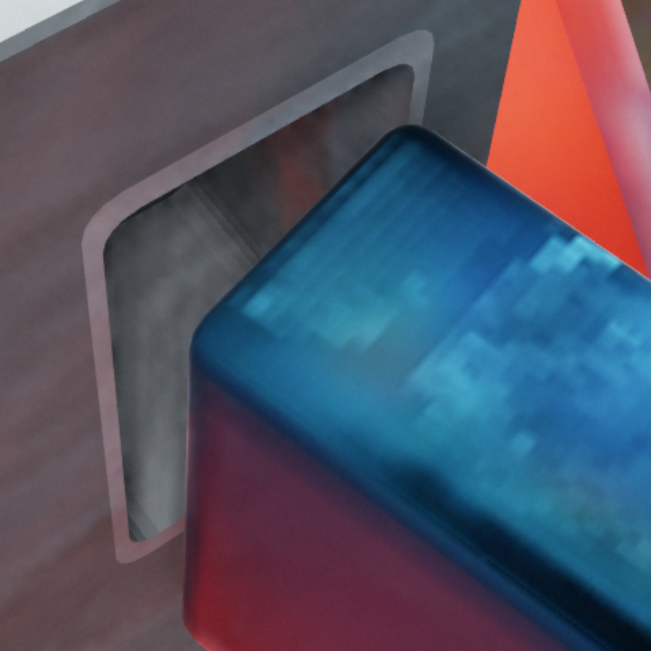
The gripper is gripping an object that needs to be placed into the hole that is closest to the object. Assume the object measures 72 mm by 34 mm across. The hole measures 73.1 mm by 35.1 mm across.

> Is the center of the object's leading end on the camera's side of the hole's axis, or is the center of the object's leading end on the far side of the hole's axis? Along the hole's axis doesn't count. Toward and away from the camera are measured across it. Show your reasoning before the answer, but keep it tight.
Leading end at (274, 388), hole at (258, 329)
Gap along the axis ≈ 5.8 mm
Pushed straight in, it lands at (243, 349)
Its miss has a component of 6.2 px away from the camera
Scale that way ≈ 3.57 px/mm
Offset = 6.2 / 3.57 = 1.7 mm
=> far side
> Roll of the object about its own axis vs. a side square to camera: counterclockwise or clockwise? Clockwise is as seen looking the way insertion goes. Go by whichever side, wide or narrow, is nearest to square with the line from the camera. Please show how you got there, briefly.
Across its leading end, its midline runs from (174, 496) to (367, 289)
Square to the camera, that would run from (182, 512) to (365, 267)
So it's rolled about 23° clockwise
=> clockwise
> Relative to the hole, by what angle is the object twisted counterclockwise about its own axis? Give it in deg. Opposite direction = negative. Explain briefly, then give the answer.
Across its leading end, its midline runs from (174, 496) to (367, 289)
Matched to the hole, that would run from (174, 497) to (367, 287)
So it's rolled about 1° clockwise
=> -1
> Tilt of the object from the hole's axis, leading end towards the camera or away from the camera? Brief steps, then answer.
If it were straight, the object would be seen about 69° from end-on
It's seen about 75° from end-on
Its rear end leans 75 - 69 = 6° away from the camera, so its leading end points towards the camera
=> towards
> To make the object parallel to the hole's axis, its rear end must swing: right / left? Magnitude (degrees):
left, 14°
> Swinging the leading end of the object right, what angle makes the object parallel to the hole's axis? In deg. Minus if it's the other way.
14
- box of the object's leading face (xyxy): [172, 104, 399, 620]
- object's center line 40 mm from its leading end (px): (581, 616)
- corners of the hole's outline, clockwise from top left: (100, 230), (418, 50), (368, 398), (130, 551)
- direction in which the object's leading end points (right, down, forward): [-0.80, -0.56, 0.23]
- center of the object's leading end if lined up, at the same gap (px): (289, 369)
